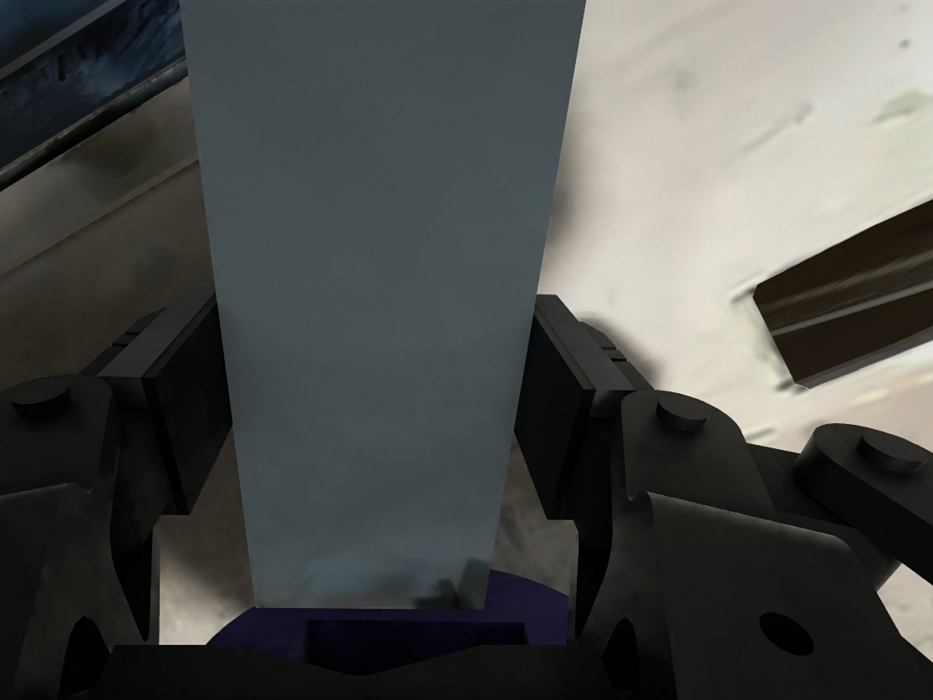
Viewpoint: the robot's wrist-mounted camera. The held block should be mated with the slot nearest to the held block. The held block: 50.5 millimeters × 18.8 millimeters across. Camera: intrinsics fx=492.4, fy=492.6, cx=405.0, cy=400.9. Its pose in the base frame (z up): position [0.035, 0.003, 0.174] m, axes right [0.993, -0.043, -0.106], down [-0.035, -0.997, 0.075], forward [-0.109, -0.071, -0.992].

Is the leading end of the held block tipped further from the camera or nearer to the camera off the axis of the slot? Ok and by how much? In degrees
Further, 23°
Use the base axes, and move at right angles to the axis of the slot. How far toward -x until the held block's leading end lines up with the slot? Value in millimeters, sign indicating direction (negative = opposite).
-8.7
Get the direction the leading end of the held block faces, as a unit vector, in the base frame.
[-0.13, -0.92, -0.37]
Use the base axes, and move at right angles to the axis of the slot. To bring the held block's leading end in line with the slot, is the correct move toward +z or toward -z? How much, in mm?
+z, 5.1 mm
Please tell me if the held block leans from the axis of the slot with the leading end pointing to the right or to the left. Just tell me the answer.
Left
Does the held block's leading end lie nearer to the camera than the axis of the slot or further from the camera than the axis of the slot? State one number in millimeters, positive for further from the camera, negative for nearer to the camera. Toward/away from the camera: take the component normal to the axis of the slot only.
6.5
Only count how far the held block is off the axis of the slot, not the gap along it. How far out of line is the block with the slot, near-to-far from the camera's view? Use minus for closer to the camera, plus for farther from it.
+6.5 mm
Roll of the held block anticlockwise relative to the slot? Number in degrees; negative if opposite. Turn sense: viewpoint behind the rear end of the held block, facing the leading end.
8
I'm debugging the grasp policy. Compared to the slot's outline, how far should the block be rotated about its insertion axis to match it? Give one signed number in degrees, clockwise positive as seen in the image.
8°
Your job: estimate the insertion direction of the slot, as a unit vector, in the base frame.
[0.00, -1.00, 0.00]
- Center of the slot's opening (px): (408, 646)
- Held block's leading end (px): (372, 576)
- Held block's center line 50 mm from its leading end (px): (376, 386)
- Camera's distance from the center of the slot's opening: 12.6 cm
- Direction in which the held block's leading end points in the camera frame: [-0.05, 0.89, 0.45]
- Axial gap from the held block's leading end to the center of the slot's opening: 14.4 mm
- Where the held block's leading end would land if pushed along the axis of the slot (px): (374, 634)
